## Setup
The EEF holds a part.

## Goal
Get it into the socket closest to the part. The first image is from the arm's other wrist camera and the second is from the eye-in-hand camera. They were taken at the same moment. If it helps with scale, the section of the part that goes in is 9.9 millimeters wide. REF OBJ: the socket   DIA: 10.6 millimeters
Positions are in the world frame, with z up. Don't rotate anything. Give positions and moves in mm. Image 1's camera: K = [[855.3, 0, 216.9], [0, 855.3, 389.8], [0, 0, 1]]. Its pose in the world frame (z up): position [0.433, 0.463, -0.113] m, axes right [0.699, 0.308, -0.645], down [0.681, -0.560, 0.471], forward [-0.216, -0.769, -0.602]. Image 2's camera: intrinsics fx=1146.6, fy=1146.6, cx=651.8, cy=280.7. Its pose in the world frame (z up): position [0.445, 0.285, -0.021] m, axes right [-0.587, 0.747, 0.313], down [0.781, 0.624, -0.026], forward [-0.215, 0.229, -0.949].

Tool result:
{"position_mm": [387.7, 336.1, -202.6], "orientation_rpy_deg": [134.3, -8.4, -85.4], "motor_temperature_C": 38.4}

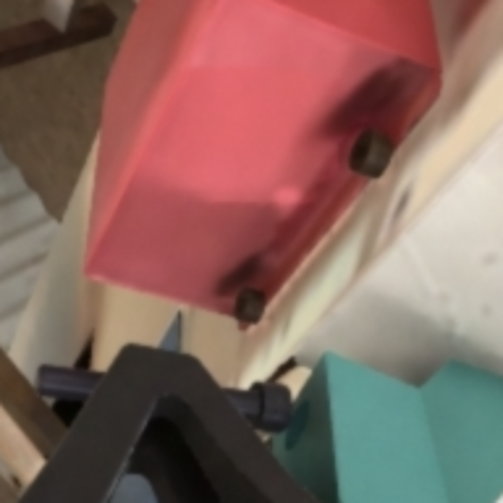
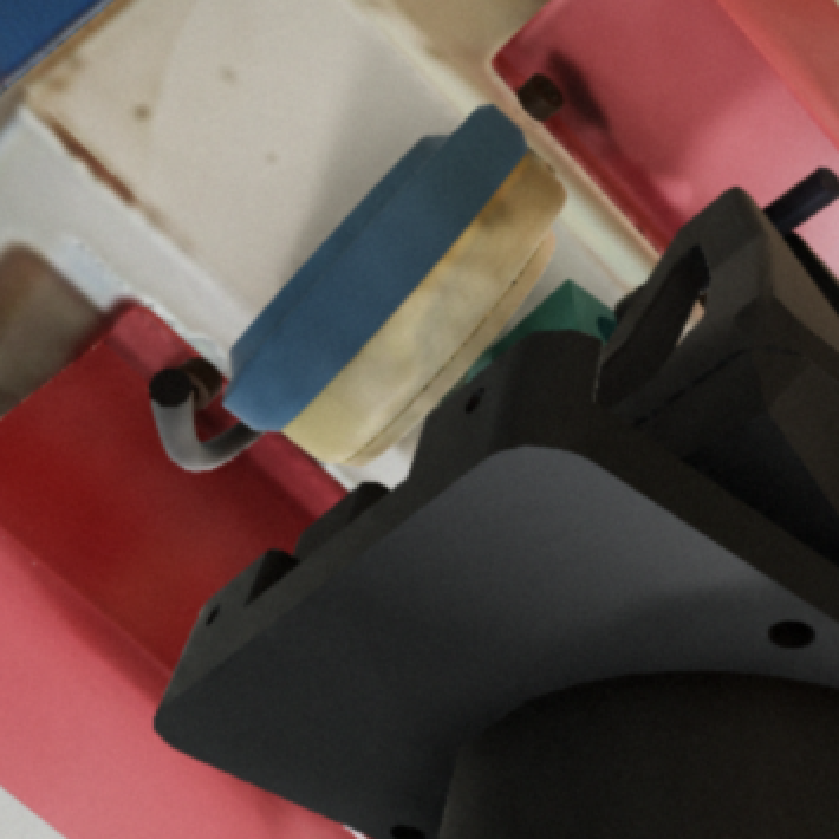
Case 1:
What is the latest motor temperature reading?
38.4 C
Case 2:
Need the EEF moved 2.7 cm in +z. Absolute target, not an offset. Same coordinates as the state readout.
[387.7, 336.1, -175.6]
